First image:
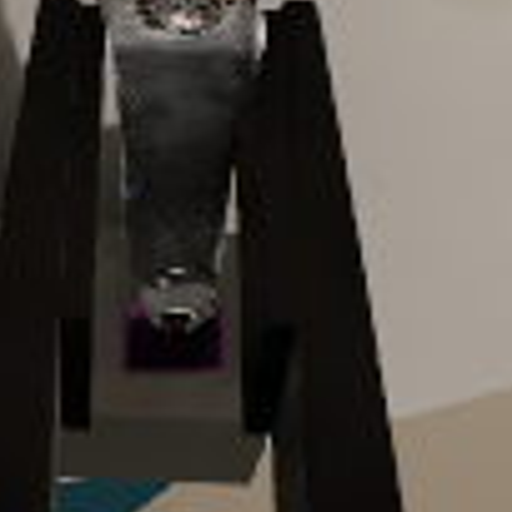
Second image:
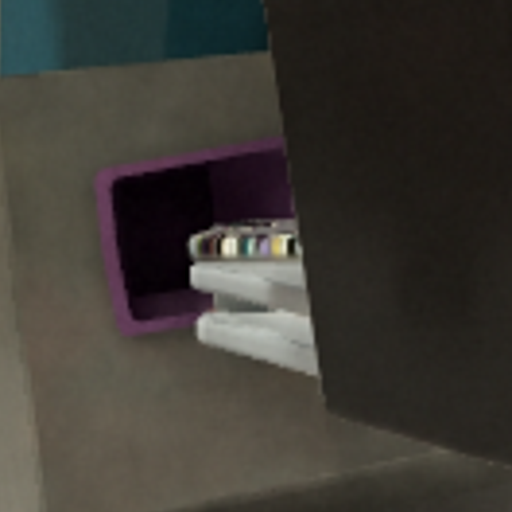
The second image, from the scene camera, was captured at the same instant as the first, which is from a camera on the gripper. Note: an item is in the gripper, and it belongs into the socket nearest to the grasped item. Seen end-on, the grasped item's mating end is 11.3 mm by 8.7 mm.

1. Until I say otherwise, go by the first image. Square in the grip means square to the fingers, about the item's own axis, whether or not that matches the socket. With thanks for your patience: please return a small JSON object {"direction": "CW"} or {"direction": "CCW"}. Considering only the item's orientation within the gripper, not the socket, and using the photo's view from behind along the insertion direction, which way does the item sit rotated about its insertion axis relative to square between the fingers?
{"direction": "CW"}
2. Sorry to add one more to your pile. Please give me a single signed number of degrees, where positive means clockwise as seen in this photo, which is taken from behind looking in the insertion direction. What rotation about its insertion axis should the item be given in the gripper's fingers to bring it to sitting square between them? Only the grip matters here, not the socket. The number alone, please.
-2
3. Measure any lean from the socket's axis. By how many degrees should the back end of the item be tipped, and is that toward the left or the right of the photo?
6°, toward the right.
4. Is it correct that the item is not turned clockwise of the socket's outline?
No
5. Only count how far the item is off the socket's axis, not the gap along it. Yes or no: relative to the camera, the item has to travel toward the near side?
Yes
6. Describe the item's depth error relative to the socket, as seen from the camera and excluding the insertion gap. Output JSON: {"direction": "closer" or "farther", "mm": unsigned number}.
{"direction": "farther", "mm": 3}
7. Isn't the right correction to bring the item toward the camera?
Yes
